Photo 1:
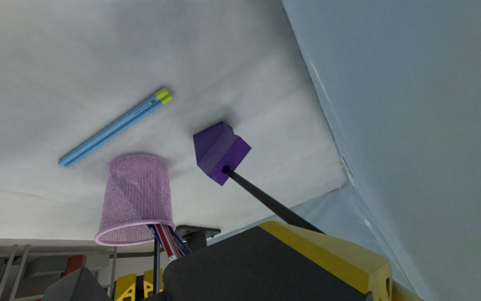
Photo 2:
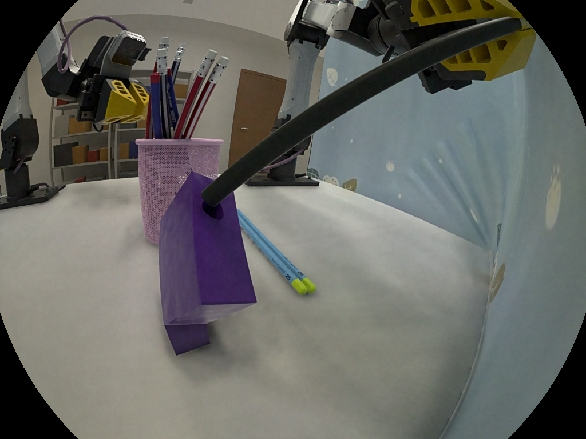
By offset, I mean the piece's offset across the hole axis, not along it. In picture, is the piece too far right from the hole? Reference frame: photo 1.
Yes
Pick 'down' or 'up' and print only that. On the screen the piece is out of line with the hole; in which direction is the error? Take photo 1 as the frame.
down
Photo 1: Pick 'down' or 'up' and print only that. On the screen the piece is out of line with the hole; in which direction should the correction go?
up
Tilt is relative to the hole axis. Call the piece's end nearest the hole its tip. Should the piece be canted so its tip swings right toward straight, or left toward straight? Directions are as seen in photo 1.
Left
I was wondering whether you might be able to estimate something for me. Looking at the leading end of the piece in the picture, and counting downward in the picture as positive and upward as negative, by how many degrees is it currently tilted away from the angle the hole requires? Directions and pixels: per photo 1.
+5.6°
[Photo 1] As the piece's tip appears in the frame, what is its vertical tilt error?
Tip tilted down
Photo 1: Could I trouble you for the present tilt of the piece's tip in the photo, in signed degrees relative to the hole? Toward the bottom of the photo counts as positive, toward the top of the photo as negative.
+5.6°
